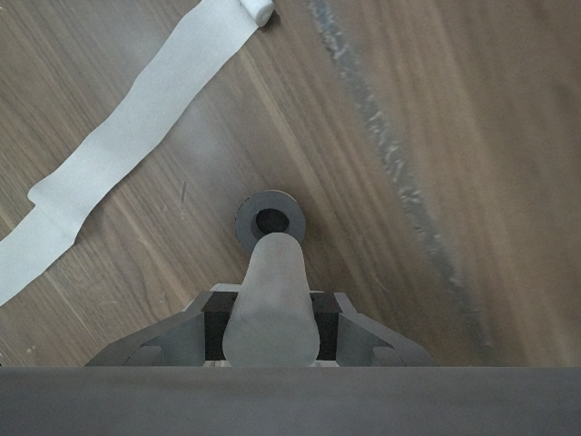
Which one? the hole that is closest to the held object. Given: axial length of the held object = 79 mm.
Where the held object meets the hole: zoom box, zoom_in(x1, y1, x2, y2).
zoom_in(180, 140, 420, 380)
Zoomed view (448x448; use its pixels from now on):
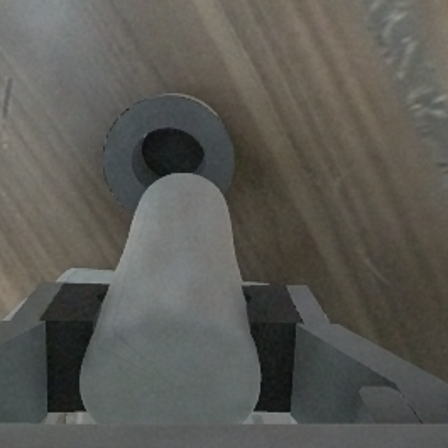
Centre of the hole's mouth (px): [168, 162]
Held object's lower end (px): [183, 210]
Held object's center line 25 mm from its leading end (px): [181, 241]
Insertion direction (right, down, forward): [-0.02, -0.14, 0.99]
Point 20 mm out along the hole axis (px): [164, 171]
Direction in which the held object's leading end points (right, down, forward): [-0.03, -0.23, 0.97]
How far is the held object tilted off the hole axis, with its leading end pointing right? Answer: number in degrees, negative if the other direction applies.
-1
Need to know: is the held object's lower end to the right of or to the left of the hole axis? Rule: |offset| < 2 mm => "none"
Right
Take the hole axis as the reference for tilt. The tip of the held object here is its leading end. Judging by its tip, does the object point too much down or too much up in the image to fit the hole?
up
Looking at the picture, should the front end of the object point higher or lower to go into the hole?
lower
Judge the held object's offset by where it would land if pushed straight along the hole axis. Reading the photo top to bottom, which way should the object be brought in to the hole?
Toward the top
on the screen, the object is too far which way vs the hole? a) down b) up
a
